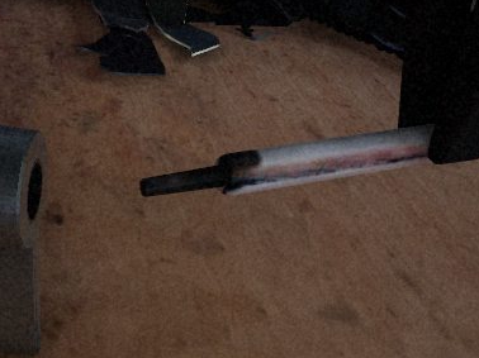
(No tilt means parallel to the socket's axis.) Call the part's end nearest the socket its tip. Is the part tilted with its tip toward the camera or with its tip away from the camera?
It's tilted 16° with its tip toward the camera.

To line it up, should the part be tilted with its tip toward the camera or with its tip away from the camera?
Tilt it 16° with its tip away from the camera.

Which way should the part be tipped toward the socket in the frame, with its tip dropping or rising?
rising

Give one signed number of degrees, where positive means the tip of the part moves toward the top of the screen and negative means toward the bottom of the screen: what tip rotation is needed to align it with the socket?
16

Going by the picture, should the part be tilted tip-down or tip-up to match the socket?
tip-up

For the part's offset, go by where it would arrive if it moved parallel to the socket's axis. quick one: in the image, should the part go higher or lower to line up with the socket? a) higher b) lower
b
